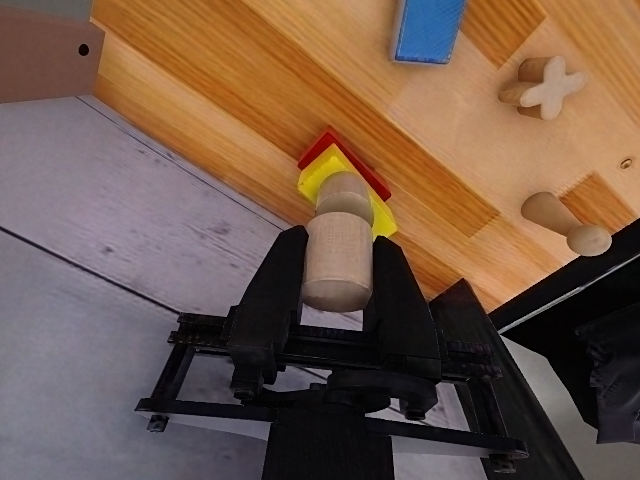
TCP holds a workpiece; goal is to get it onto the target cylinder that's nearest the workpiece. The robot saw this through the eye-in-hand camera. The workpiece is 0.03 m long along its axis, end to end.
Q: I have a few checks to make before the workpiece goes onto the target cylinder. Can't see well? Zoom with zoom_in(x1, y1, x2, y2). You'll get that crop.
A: zoom_in(240, 120, 420, 300)
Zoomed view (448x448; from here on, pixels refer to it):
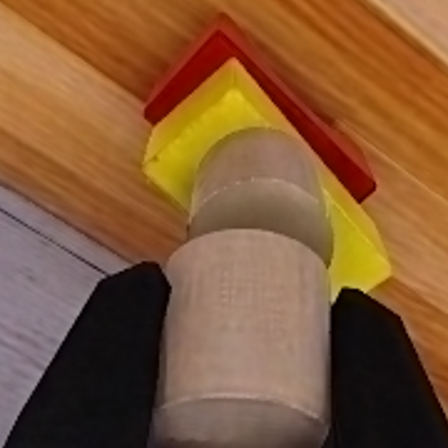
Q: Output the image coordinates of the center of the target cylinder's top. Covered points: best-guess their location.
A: [259, 248]
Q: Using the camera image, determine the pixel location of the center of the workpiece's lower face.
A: [245, 283]
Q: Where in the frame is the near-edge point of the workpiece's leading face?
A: [241, 226]
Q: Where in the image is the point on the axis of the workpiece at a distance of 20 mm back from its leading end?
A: [240, 383]
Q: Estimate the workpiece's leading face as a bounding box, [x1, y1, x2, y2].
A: [163, 226, 330, 330]
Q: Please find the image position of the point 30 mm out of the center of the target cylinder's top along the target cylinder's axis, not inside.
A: [264, 340]
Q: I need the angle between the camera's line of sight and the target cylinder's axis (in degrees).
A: 28.0°
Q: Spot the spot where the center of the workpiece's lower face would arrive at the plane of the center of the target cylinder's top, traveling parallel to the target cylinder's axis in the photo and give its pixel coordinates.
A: [245, 247]
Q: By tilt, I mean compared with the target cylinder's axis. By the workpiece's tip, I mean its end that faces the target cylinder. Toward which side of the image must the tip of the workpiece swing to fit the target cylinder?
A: Left
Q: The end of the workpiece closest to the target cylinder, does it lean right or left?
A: It leans right.
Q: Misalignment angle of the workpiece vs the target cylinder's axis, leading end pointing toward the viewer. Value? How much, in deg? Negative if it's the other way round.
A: 21.0
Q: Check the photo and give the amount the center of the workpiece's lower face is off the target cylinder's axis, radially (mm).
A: 3 mm
